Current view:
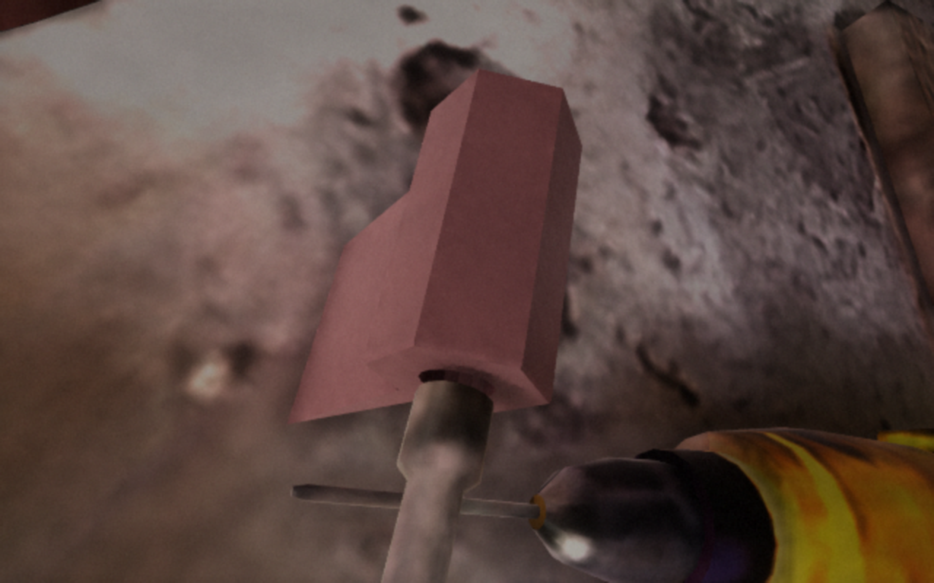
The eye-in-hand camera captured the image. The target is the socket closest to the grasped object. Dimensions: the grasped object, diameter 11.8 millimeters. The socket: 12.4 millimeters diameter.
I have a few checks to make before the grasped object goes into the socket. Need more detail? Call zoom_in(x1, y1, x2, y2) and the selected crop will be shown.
zoom_in(300, 283, 600, 583)
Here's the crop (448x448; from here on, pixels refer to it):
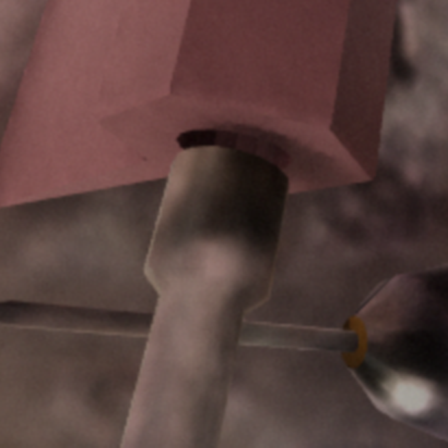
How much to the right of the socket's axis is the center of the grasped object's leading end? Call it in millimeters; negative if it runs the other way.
0.2
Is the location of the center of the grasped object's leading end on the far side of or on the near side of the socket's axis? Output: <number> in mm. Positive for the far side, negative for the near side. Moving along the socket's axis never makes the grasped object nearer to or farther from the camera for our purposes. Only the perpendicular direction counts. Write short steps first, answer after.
Leading end at x=230, y=175, socket at x=234, y=150
Gap along the axis ≈ 4.0 mm
Pushed straight in, it lands at x=238, y=137
Its miss has a component of 13.5 px to the near side
Scale that way ≈ 2.91 px/mm
Offset = 13.5 / 2.91 = 4.6 mm
So: -4.6
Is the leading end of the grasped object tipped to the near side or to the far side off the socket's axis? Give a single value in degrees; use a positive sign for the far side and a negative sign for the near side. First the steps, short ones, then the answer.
If it were straight, the grasped object would be seen about 74° from end-on
It's seen about 66° from end-on
Its back end leans 74 - 66 = 8° to the near side, so its leading end points to the far side
So: 8
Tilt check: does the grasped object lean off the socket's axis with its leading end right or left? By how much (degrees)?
Right, 1°
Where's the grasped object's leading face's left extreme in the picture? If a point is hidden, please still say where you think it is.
x=172, y=162
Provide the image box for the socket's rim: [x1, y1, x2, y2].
[175, 129, 292, 170]
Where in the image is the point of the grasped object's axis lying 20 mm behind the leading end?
x=184, y=381
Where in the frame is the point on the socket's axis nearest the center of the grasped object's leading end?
x=227, y=186
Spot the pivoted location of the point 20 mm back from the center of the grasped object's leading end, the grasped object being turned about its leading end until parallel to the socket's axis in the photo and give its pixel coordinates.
x=189, y=387
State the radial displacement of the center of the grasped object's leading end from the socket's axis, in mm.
4.6 mm
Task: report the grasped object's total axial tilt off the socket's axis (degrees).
9°
